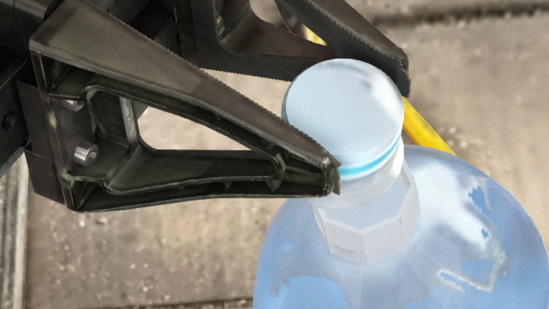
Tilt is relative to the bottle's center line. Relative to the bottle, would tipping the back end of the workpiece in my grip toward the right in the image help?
No
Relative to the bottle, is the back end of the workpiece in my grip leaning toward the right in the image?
Yes
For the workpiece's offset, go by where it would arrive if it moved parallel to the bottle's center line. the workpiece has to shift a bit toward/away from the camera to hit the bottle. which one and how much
toward, 4.1 mm
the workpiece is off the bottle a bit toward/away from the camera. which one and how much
away, 4.1 mm
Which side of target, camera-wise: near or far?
Far.
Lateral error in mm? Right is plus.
-4.5 mm
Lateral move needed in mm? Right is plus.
4.5 mm
